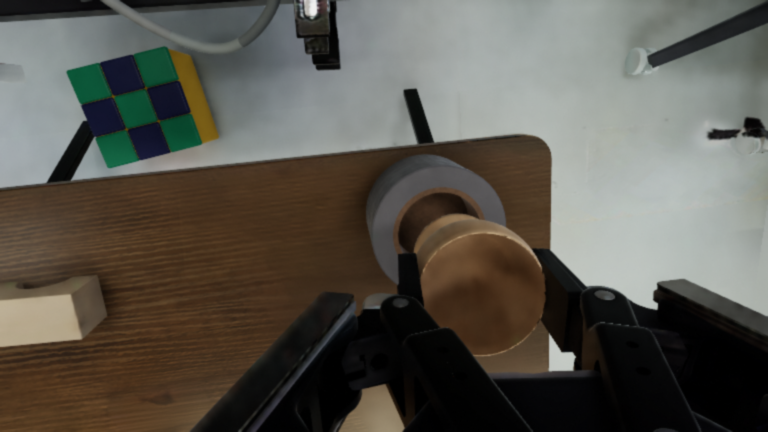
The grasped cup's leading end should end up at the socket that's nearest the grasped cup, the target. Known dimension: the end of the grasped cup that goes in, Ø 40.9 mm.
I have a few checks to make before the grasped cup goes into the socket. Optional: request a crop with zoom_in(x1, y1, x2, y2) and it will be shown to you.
zoom_in(350, 170, 590, 410)
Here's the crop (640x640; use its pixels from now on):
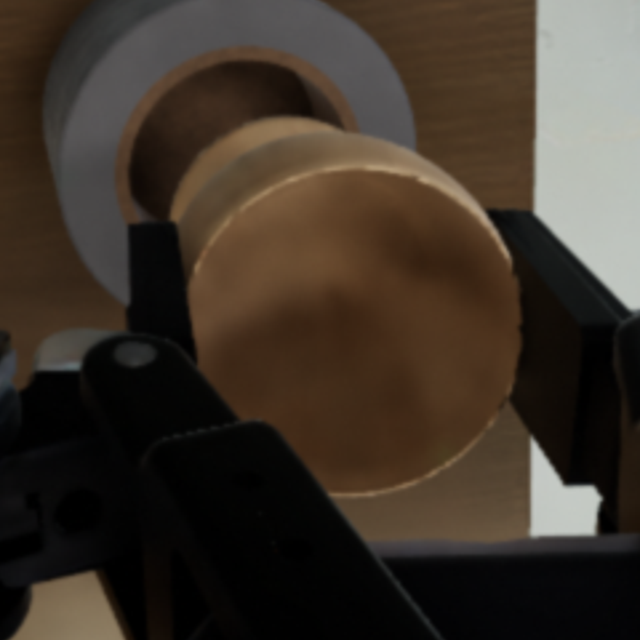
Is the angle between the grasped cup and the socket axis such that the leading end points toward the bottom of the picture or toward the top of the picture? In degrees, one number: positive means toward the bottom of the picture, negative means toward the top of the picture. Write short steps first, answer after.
Leading end at (282, 228)
50 mm back along its center line: (339, 316)
If it were straight, that would be at (378, 354)
The difference has a component of 38.1 px toward the top of the picture
At about 6.71 px/mm, that's 38.1 / 6.71 = 5.7 mm
Its tail end leans asin(5.7 / 50) = 7° that way, so its leading end points toward the bottom of the picture
So: 7
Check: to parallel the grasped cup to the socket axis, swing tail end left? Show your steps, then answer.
Leading end at (282, 228)
50 mm back along its center line: (339, 316)
If it were straight, that would be at (378, 354)
The difference has a component of 40.4 px left
At about 7.1 px/mm, that's 40.4 / 7.1 = 5.7 mm
Its tail end leans asin(5.7 / 50) = 7° that way, so its leading end points right
So: No
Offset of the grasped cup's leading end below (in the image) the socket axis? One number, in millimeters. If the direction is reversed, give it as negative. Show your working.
Leading end at (282, 228), socket at (240, 170)
Gap along the axis ≈ 34.3 mm
Pushed straight in, it lands at (239, 170)
Its miss has a component of 0.6 px toward the bottom of the picture
Scale that way ≈ 4.58 px/mm
Offset = 0.6 / 4.58 = 0.1 mm
So: 0.1
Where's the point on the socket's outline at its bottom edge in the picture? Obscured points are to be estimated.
(236, 274)
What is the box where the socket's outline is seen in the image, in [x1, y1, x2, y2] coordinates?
[129, 60, 348, 274]
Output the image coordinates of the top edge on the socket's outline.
(244, 60)
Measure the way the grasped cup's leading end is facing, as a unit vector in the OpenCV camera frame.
[0.01, -0.15, 0.99]
